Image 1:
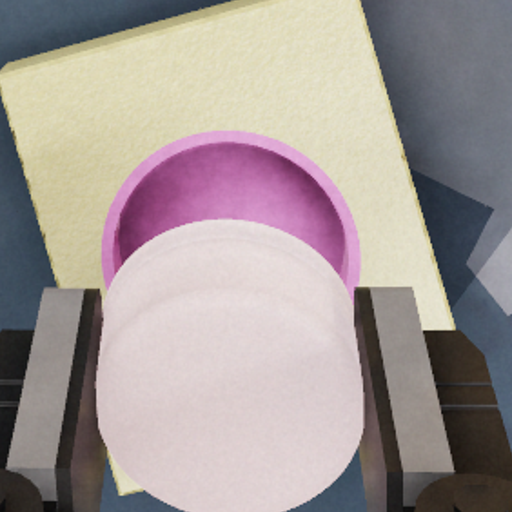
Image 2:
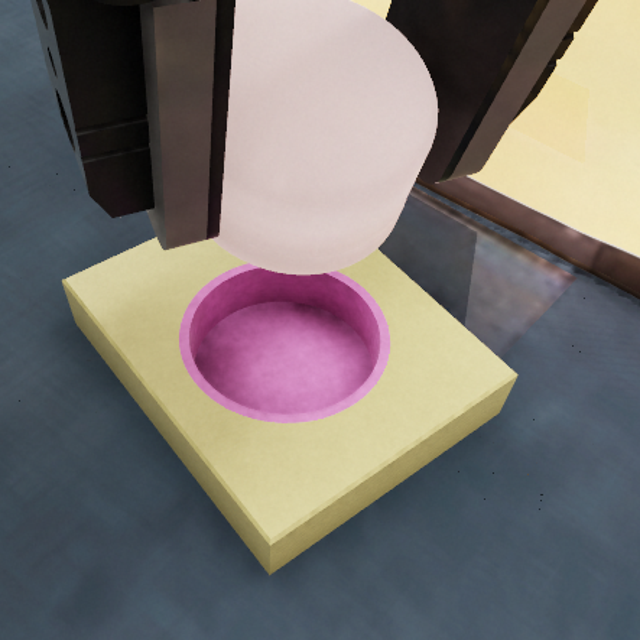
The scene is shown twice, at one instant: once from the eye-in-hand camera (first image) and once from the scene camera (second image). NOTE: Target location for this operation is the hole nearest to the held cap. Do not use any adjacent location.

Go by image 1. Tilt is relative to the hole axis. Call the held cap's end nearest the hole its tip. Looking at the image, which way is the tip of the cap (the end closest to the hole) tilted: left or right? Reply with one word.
left

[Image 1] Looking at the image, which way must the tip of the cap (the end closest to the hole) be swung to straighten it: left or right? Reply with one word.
right

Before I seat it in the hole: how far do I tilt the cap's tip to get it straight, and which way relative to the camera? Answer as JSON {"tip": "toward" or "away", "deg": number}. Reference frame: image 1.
{"tip": "away", "deg": 16}
